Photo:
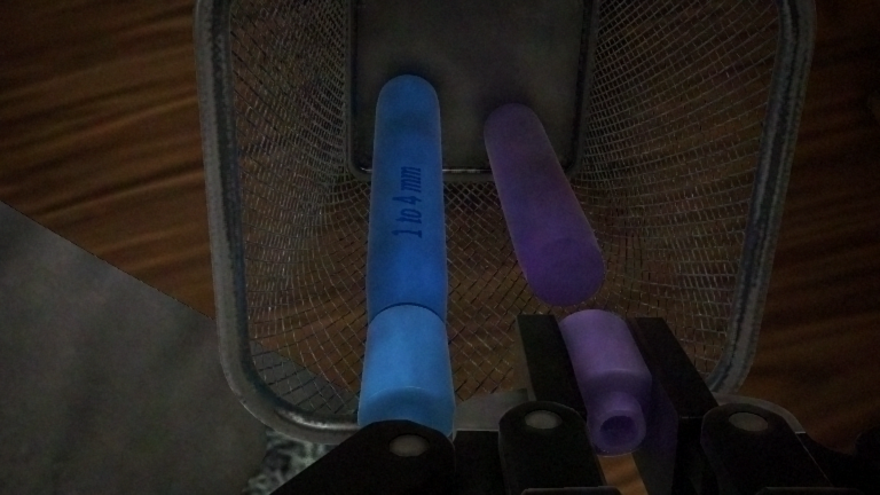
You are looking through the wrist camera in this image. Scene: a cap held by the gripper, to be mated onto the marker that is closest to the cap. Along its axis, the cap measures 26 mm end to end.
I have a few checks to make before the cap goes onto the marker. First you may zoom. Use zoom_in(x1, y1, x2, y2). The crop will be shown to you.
zoom_in(420, 170, 720, 470)
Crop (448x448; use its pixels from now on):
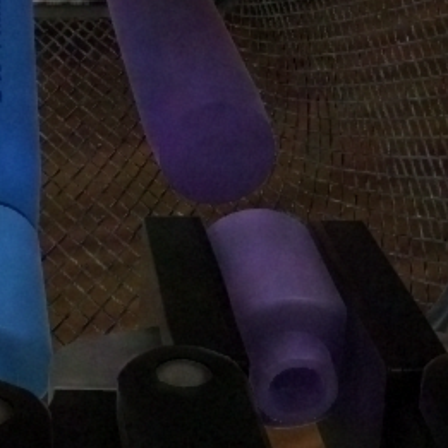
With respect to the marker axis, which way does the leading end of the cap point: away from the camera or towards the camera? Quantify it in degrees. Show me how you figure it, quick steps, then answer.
If it were straight, the cap would be seen about 33° from end-on
It's seen about 34° from end-on
Its tail end leans 34 - 33 = 1° away from the camera, so its leading end points towards the camera
=> towards, 1°
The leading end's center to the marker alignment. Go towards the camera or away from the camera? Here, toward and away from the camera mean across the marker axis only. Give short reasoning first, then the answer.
Leading end at x=253, y=261, marker at x=218, y=154
Gap along the axis ≈ 18.1 mm
Pushed straight on, it lands at x=229, y=191
Its miss has a component of 38.8 px away from the camera
Scale that way ≈ 6.54 px/mm
Offset = 38.8 / 6.54 = 5.9 mm
=> towards
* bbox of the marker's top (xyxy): [159, 100, 277, 205]
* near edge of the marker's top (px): x=200, y=103
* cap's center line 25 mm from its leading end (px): x=293, y=386
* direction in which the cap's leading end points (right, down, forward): [-0.02, -0.44, 0.90]
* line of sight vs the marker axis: 28°
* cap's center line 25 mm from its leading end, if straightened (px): x=294, y=384
